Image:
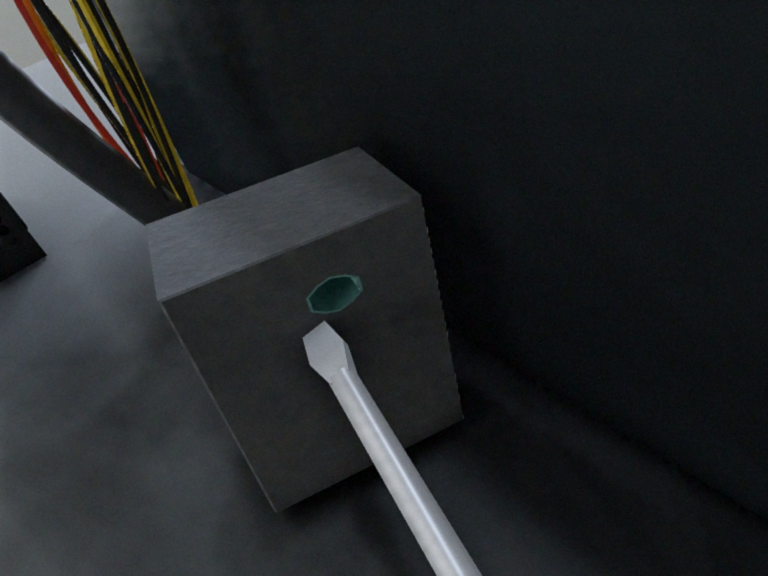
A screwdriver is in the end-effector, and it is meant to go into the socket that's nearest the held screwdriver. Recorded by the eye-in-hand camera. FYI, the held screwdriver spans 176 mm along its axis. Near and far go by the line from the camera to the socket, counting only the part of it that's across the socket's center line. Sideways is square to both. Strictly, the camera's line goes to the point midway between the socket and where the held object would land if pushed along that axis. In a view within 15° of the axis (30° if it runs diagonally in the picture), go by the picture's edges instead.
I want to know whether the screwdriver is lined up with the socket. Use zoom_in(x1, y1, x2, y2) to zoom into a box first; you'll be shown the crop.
zoom_in(190, 220, 420, 450)
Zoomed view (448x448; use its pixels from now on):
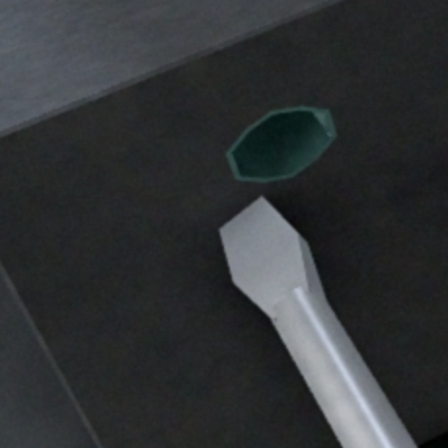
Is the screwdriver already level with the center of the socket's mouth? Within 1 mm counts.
yes
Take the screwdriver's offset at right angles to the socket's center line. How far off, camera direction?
4.2 mm too far from the camera.
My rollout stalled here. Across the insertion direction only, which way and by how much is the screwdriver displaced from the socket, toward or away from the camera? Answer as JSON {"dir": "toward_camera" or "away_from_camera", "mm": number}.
{"dir": "away_from_camera", "mm": 4.2}
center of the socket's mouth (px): (282, 144)
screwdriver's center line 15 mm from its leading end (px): (306, 322)
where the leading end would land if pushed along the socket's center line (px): (240, 211)
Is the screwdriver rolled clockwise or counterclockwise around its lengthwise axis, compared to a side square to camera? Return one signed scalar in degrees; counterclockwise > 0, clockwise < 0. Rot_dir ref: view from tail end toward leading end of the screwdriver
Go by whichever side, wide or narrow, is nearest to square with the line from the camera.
11
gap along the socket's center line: 0.6 mm
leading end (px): (242, 214)
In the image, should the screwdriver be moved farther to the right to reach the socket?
Yes
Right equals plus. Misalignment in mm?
-6.7 mm
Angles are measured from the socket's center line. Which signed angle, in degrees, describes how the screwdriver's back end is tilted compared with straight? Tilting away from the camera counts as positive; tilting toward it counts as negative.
+10°
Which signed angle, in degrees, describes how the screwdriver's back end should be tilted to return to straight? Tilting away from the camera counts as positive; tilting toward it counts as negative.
-10°
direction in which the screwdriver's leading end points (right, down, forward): [-0.45, -0.58, 0.68]
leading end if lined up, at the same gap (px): (284, 147)
